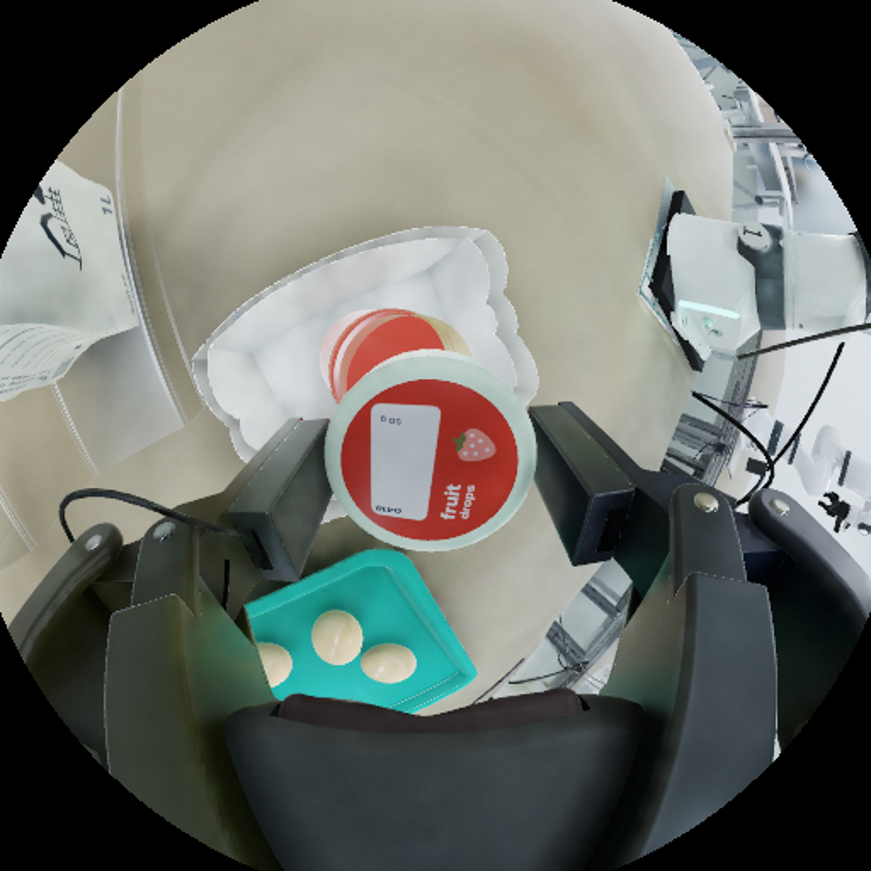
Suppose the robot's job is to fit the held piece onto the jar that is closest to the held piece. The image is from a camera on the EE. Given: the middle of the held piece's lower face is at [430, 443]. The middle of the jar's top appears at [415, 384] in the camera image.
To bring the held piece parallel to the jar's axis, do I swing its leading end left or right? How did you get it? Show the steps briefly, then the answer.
Leading end at [430, 443]
10 mm back along its center line: [430, 457]
If it were straight, that would be at [446, 456]
The difference has a component of 14.3 px left
At about 3.43 px/mm, that's 14.3 / 3.43 = 4.2 mm
Its rear end leans asin(4.2 / 10) = 25° that way, so its leading end points right
Answer: Left
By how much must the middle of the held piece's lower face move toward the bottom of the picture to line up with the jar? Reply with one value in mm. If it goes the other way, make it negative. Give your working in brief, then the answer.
Leading end at [430, 443], jar at [415, 384]
Gap along the axis ≈ 20.0 mm
Pushed straight on, it lands at [407, 422]
Its miss has a component of 37.1 px toward the bottom of the picture
Scale that way ≈ 2.79 px/mm
Offset = 37.1 / 2.79 = 13.3 mm
Answer: -13.3
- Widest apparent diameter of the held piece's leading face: 183 px
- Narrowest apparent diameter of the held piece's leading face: 170 px
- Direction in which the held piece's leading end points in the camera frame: [-0.01, -0.34, 0.94]
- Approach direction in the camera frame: [-0.42, -0.34, 0.84]
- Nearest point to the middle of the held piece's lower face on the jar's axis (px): [441, 398]
